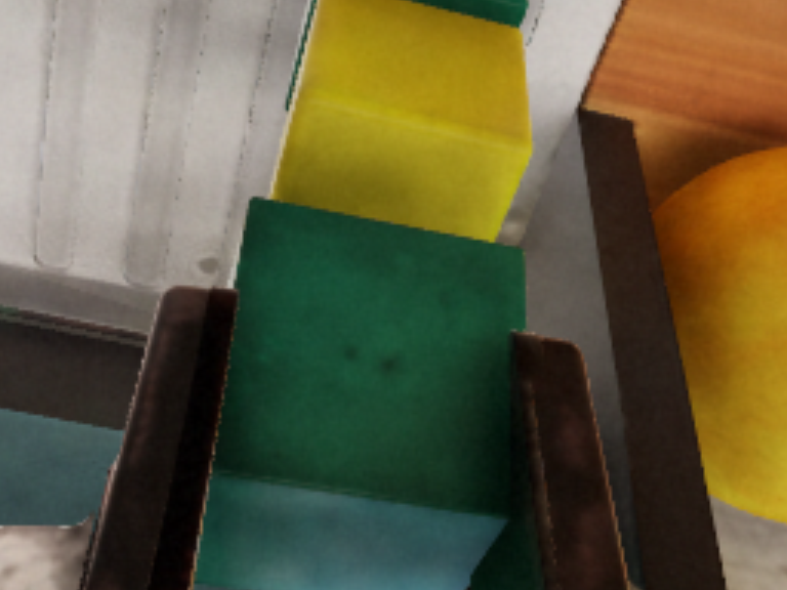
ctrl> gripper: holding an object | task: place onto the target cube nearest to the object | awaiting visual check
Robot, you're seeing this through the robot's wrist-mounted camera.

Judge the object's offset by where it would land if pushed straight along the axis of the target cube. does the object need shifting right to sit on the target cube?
yes
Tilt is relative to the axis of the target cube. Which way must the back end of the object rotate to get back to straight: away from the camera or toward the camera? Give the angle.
Toward the camera, 13°
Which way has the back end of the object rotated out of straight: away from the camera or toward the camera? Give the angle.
Away from the camera, 13°
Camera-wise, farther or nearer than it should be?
Nearer
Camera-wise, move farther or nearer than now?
Farther
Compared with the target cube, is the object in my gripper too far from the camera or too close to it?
It's too close to the camera.
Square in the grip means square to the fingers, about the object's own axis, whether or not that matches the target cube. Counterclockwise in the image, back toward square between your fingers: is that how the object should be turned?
Yes
